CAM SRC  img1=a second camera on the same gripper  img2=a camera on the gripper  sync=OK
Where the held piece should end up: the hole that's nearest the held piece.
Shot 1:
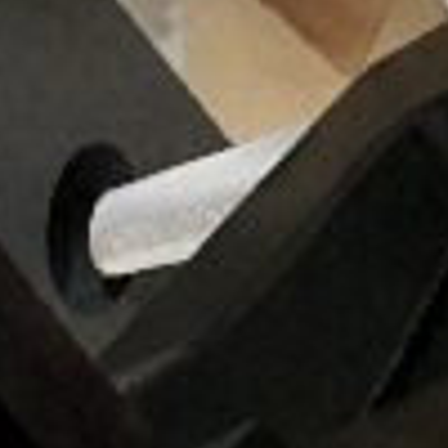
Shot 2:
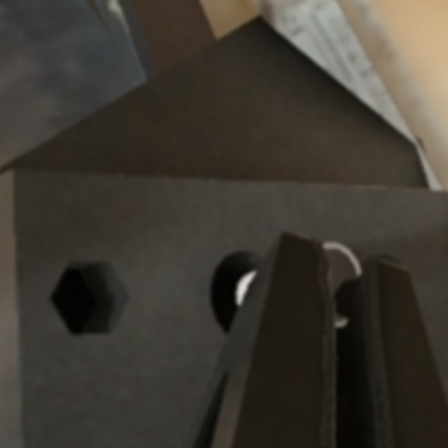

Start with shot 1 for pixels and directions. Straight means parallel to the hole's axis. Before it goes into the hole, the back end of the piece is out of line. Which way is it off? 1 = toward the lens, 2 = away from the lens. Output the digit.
1

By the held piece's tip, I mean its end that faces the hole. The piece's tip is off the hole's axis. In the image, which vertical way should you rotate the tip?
Up

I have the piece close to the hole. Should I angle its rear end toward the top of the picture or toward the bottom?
Bottom
